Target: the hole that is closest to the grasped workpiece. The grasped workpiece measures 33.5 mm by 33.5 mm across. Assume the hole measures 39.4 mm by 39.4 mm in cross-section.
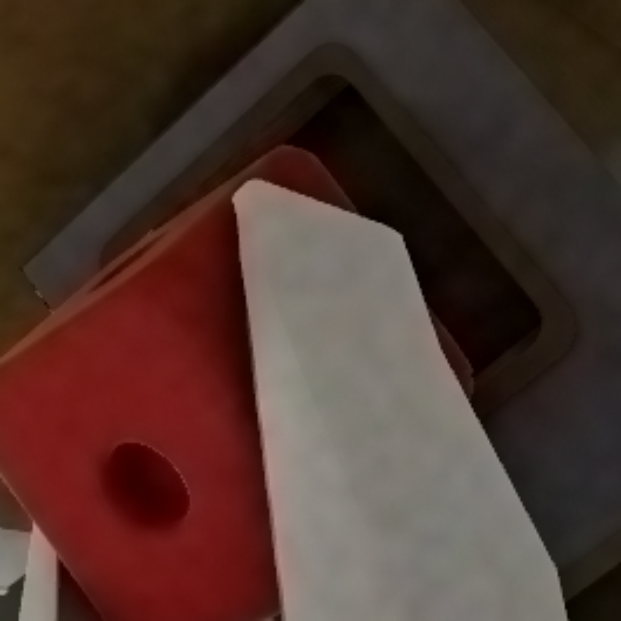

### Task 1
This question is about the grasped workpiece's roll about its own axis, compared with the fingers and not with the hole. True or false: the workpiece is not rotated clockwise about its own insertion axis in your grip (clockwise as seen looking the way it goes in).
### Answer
False
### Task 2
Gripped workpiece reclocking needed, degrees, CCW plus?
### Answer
+9°
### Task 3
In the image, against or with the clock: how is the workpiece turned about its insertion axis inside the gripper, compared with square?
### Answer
with the clock
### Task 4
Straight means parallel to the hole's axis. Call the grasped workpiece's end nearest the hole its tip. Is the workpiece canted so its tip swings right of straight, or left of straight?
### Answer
Right
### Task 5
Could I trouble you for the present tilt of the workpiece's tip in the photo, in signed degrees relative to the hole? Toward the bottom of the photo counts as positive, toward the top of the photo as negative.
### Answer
-17°
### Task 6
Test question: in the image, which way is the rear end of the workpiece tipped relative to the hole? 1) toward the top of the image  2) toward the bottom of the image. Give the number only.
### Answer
2
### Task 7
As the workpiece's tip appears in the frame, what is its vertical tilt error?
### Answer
Tip tilted up
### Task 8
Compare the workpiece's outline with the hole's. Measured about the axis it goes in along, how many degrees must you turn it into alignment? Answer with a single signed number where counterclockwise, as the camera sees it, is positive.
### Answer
+8 degrees
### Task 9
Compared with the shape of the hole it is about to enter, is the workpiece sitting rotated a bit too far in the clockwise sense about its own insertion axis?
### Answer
Yes
